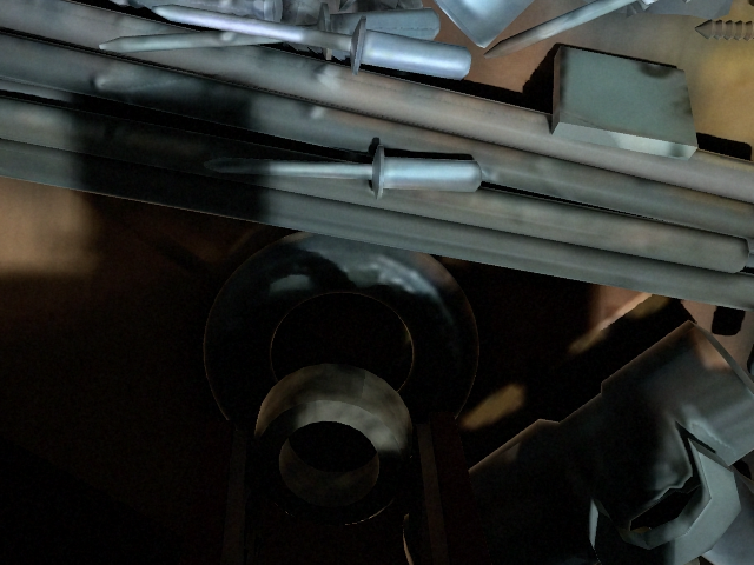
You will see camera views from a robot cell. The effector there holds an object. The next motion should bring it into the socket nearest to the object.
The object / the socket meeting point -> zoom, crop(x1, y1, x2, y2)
crop(90, 135, 520, 565)
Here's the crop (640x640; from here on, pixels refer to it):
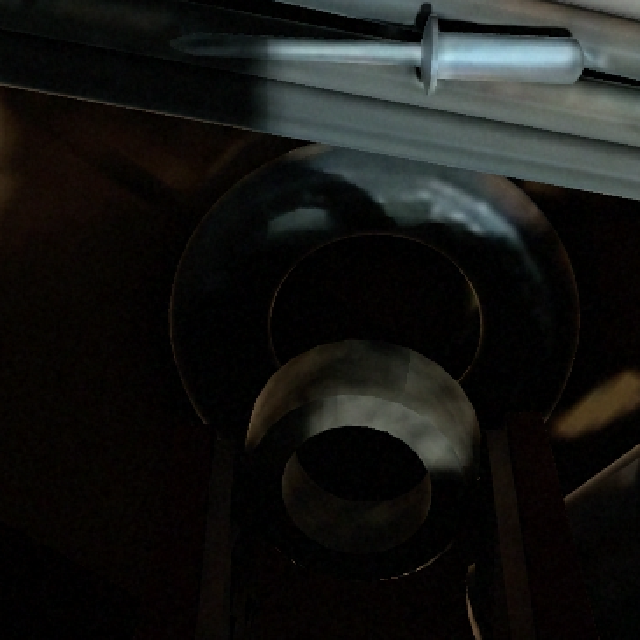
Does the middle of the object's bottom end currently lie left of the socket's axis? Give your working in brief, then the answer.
Leading end at [364, 443], socket at [376, 346]
Gap along the axis ≈ 32.6 mm
Pushed straight in, it lands at [367, 295]
Its miss has a component of 9.3 px left
Scale that way ≈ 8.16 px/mm
Offset = 9.3 / 8.16 = 1.1 mm
=> yes
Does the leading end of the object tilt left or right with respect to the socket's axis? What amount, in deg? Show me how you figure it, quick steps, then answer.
Leading end at [364, 443]
10 mm back along its center line: [354, 501]
If it were straight, that would be at [363, 503]
The difference has a component of 9.1 px left
At about 10.97 px/mm, that's 9.1 / 10.97 = 0.8 mm
Its back end leans asin(0.8 / 10) = 5° that way, so its leading end points right
=> right, 5°
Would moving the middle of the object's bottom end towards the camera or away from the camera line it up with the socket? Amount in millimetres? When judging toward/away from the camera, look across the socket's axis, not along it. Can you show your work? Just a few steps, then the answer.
Leading end at [364, 443], socket at [376, 346]
Gap along the axis ≈ 32.6 mm
Pushed straight in, it lands at [367, 295]
Its miss has a component of 50.8 px towards the camera
Scale that way ≈ 7.26 px/mm
Offset = 50.8 / 7.26 = 7.0 mm
=> away, 7.0 mm
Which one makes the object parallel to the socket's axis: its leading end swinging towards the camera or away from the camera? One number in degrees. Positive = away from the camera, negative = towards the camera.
-1
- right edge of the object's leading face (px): [481, 448]
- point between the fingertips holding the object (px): [364, 504]
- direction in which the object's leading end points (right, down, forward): [0.05, -0.37, 0.93]
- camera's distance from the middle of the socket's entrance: 16.1 cm
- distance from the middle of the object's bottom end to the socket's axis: 7.1 mm
